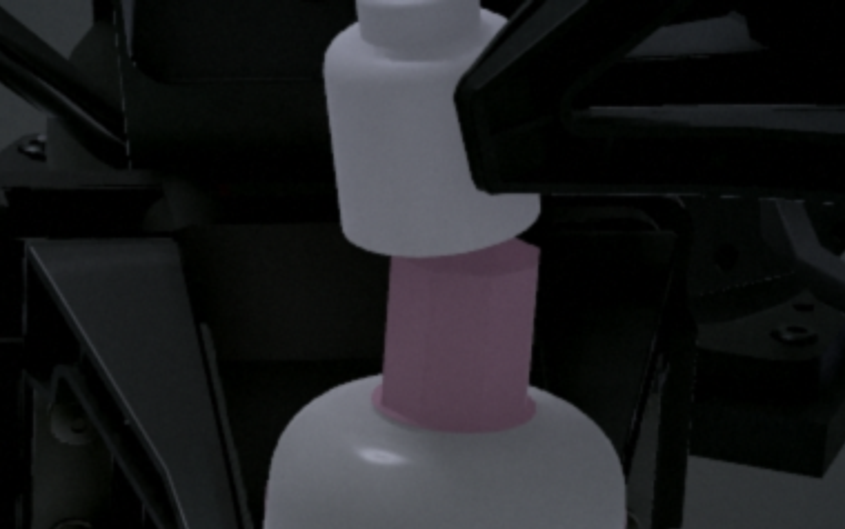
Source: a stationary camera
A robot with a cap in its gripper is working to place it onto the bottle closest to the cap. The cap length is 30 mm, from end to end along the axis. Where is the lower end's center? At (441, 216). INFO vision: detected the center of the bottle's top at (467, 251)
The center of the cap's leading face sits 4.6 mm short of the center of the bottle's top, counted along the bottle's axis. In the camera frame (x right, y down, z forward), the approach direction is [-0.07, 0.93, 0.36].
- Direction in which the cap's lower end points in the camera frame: [0.11, 0.90, 0.42]
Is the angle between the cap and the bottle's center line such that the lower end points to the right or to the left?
Right
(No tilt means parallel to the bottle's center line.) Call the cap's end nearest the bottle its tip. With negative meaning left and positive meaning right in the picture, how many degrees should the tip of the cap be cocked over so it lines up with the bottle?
-10°
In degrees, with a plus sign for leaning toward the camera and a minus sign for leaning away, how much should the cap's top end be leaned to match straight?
-5°
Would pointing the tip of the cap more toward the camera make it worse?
No
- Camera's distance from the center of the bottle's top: 54.7 cm
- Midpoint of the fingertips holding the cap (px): (428, 110)
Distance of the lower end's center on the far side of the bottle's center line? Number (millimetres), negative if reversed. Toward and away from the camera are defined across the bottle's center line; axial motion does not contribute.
-2
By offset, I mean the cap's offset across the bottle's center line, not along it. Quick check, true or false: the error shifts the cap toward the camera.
True
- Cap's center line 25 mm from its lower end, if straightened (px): (457, 13)
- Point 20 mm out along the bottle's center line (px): (480, 90)
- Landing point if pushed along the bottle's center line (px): (438, 253)
